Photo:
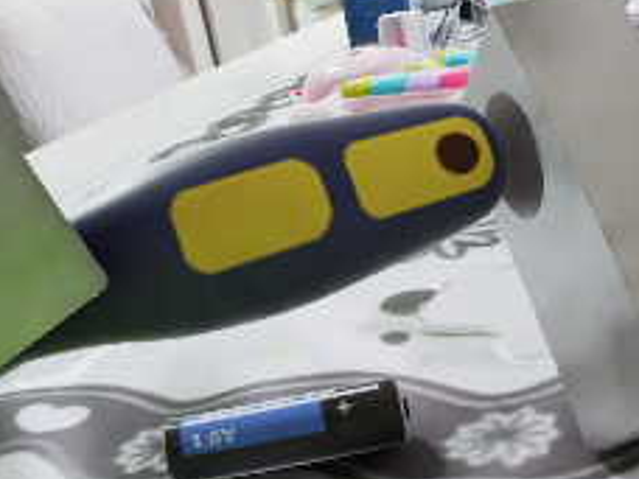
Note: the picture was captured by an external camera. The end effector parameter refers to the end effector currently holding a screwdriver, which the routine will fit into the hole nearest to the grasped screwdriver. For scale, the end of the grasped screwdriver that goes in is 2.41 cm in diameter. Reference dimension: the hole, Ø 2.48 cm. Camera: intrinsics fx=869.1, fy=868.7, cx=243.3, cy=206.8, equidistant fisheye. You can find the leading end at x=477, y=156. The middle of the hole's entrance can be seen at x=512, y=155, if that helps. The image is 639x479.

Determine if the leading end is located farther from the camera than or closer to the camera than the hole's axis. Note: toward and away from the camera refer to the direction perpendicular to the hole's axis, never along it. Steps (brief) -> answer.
Leading end at x=477, y=156, hole at x=512, y=155
Gap along the axis ≈ 9.0 mm
Pushed straight in, it lands at x=520, y=145
Its miss has a component of 10.7 px closer to the camera
Scale that way ≈ 2.12 px/mm
Offset = 10.7 / 2.12 = 5.0 mm
Answer: closer

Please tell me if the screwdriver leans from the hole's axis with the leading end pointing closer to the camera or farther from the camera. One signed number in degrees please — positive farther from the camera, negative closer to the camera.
13

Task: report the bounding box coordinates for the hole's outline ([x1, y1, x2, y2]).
[484, 91, 543, 219]

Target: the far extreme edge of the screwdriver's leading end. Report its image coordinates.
x=449, y=164

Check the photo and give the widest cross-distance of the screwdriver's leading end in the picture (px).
110 px

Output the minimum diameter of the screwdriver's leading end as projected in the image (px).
61 px

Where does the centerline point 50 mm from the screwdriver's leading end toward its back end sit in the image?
x=223, y=235

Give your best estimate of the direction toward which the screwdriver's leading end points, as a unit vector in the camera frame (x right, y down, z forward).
[0.91, -0.27, 0.32]

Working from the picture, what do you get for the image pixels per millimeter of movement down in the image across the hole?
5.3
